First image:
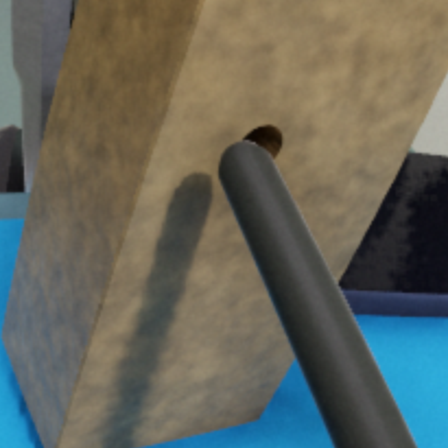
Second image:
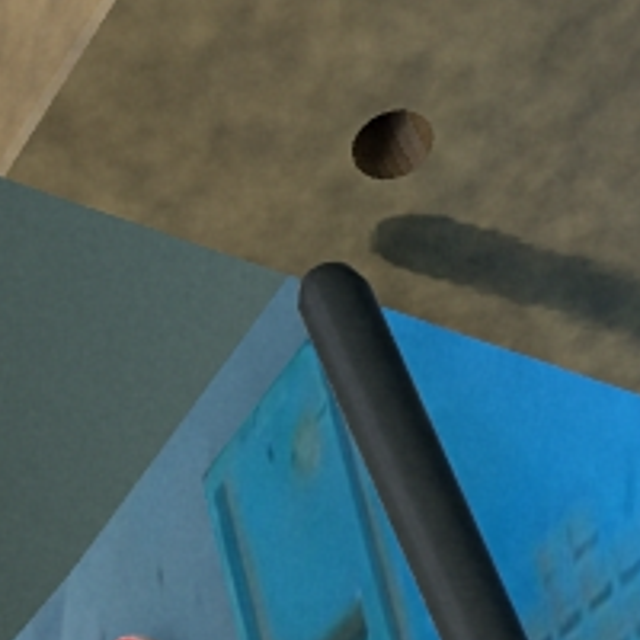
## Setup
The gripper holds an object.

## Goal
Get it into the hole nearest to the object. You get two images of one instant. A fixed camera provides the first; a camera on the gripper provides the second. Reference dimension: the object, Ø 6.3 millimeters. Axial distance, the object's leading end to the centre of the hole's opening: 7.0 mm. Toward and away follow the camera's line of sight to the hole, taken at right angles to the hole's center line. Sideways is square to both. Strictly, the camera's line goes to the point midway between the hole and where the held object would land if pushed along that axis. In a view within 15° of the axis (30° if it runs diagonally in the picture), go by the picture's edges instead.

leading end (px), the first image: (237, 151)
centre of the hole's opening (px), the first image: (259, 148)
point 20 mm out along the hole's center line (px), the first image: (349, 244)
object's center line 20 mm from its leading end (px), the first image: (302, 288)
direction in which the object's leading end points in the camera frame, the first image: [-0.27, -0.70, 0.66]
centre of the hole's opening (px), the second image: (393, 145)
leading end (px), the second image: (322, 269)
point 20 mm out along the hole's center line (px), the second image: (478, 309)
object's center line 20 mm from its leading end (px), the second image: (410, 471)
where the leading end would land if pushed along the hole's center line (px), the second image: (295, 213)
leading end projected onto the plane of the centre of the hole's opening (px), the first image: (208, 120)
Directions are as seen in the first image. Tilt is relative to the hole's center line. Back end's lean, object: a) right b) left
b
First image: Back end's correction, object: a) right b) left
a
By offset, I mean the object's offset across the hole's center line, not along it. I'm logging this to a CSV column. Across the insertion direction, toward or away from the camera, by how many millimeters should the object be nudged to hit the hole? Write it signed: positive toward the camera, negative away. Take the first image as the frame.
-10.0
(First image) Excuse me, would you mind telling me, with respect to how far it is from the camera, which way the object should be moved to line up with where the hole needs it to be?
Farther from the camera
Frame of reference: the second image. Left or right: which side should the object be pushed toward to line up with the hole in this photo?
right
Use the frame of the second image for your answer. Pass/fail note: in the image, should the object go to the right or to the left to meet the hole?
To the right
